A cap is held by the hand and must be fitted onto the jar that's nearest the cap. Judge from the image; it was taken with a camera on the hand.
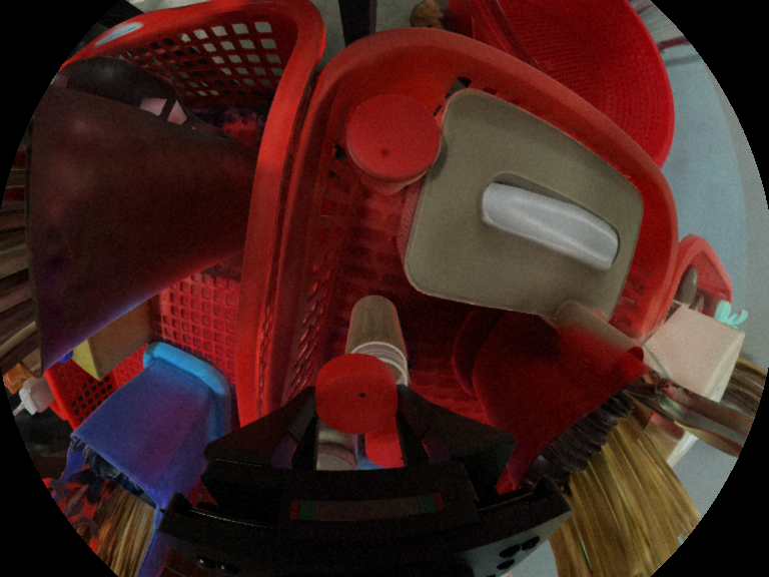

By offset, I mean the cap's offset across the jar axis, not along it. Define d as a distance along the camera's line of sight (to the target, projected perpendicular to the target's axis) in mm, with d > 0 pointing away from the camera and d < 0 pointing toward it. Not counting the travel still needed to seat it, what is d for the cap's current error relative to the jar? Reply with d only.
-1.3

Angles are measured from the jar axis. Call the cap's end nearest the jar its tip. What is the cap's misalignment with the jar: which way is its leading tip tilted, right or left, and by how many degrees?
Left, 4 degrees

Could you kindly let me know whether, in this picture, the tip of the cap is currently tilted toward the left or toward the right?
The tip is tilted toward the left.
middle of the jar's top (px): [376, 384]
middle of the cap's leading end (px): [355, 386]
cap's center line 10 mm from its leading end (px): [356, 398]
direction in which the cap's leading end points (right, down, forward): [-0.12, -0.29, 0.95]
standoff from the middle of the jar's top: 4.0 mm
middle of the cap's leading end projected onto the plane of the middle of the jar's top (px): [356, 382]
